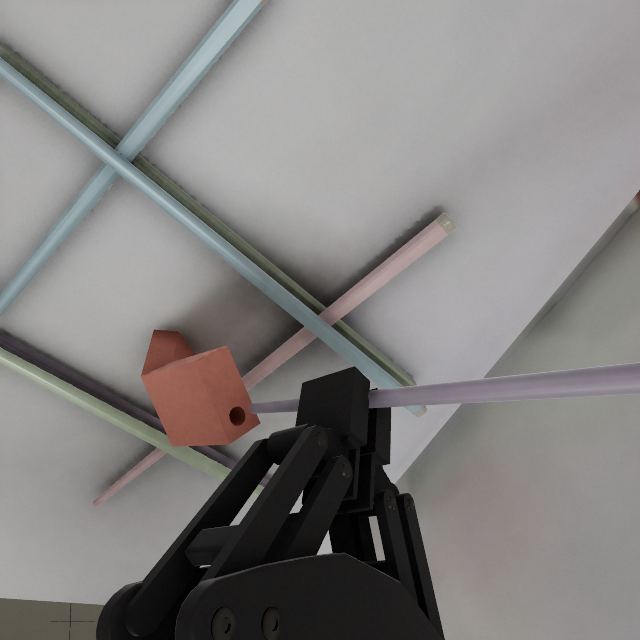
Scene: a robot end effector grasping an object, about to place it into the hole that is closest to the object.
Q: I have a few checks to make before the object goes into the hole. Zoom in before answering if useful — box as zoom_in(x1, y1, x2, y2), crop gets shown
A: zoom_in(200, 360, 310, 470)
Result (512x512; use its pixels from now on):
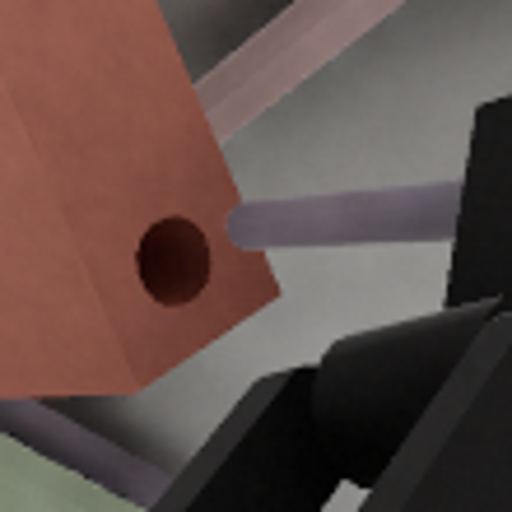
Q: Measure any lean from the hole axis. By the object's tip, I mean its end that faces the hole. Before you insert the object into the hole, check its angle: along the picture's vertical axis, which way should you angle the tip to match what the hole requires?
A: Down
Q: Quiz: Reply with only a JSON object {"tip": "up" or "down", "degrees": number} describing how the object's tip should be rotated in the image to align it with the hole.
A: {"tip": "down", "degrees": 2}
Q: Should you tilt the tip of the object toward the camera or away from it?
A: away
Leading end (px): (236, 226)
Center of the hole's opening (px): (174, 261)
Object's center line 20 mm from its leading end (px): (436, 210)
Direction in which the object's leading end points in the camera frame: [-0.76, 0.17, 0.63]
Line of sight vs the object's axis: 42°
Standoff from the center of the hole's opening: 8.3 mm
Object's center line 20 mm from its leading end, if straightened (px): (412, 204)
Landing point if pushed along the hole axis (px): (173, 234)
